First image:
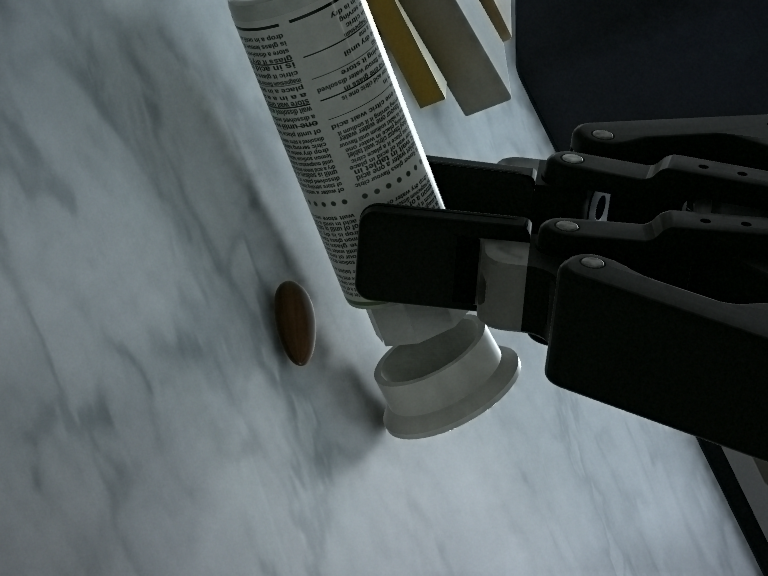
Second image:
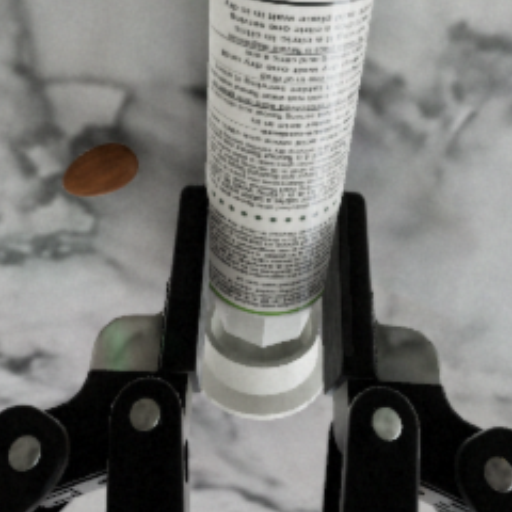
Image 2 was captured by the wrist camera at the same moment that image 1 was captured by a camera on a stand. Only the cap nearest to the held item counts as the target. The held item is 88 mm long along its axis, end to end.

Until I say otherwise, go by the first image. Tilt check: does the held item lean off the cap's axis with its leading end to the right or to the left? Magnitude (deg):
6° left
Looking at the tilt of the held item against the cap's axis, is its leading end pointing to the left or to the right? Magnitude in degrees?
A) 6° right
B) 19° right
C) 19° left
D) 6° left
D
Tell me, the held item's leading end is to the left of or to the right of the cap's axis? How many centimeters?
0.22 cm right
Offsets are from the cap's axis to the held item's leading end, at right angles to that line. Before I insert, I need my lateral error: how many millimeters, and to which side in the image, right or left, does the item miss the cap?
2.2 mm, right
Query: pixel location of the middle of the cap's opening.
(429, 350)
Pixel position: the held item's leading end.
(424, 320)
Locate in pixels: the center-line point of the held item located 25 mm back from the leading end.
(386, 226)
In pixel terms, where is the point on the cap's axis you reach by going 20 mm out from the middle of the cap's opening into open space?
(391, 279)
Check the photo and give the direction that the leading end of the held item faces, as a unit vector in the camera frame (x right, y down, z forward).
[0.34, 0.86, 0.37]
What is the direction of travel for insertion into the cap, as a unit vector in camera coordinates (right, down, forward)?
[0.44, 0.82, 0.37]
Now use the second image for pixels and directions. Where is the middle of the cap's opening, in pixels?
(261, 322)
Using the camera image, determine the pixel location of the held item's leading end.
(263, 306)
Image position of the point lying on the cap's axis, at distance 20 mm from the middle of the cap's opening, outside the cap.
(264, 257)
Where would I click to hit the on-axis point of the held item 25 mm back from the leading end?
(270, 227)
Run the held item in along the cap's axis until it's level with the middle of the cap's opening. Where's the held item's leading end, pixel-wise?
(262, 329)
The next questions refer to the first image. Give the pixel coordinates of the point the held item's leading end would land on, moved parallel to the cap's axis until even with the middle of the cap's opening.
(437, 346)
